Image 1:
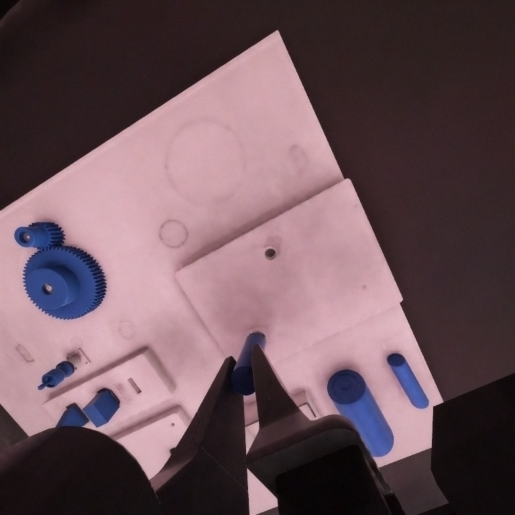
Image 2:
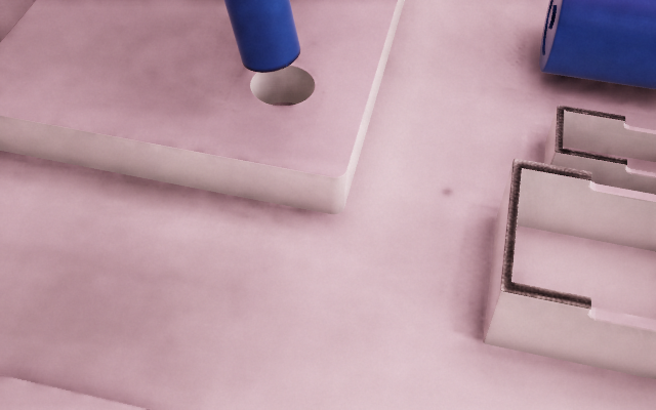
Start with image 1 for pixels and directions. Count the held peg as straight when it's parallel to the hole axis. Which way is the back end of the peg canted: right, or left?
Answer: It's canted left.
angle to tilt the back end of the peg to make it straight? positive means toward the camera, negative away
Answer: -10°
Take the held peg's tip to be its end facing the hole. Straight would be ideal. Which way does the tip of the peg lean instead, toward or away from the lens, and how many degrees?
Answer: Away from the lens, 10°
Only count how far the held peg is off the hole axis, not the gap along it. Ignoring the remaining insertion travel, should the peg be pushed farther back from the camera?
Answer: Yes.
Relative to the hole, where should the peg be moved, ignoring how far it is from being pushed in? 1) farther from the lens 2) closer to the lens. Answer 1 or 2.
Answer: 1
